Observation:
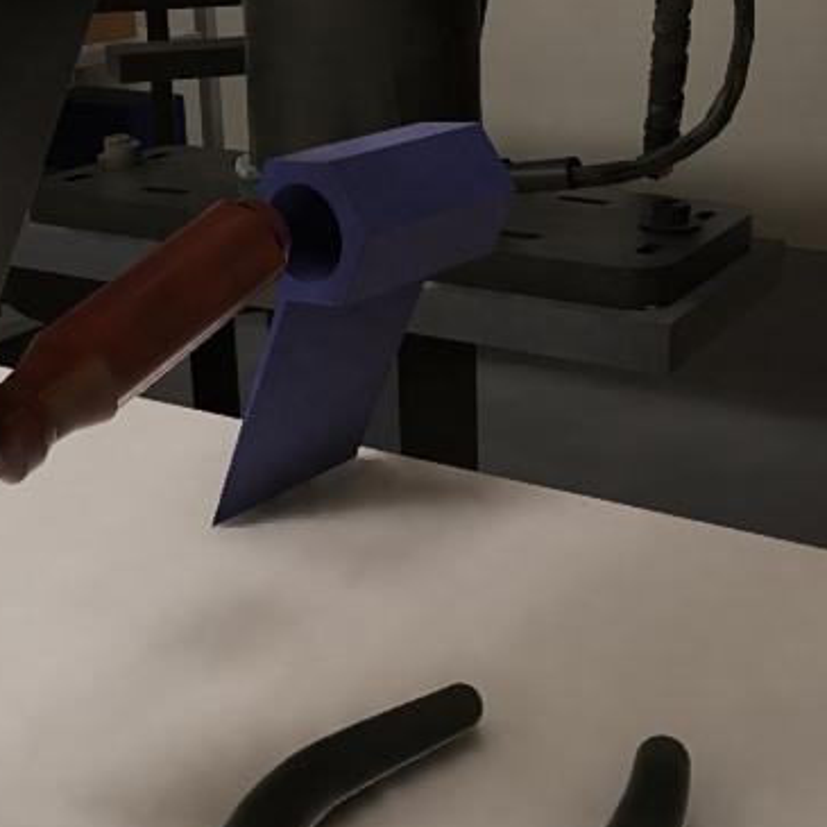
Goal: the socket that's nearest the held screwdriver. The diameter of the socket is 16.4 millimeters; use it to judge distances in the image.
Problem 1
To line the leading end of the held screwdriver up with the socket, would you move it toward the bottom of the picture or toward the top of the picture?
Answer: down

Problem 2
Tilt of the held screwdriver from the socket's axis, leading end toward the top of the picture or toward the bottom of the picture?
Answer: up

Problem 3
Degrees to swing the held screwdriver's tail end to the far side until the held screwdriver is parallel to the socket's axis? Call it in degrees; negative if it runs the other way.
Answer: 1

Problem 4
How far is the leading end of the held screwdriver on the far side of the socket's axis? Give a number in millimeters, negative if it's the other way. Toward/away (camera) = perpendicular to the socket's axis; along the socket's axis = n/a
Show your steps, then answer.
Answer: Leading end at (267, 226), socket at (303, 233)
Gap along the axis ≈ 10.6 mm
Pushed straight in, it lands at (315, 212)
Its miss has a component of 17.6 px to the near side
Scale that way ≈ 4.45 px/mm
Offset = 17.6 / 4.45 = 4.0 mm
Answer: -4.0

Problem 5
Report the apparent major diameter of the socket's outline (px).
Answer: 104 px

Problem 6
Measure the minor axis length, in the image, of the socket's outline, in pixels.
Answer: 72 px

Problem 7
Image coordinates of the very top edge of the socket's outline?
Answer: (288, 183)

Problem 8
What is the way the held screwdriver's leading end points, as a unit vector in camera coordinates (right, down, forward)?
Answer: [0.49, -0.50, 0.72]

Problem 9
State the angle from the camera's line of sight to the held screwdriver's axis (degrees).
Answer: 48 deg

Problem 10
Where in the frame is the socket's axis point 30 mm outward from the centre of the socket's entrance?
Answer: (159, 277)
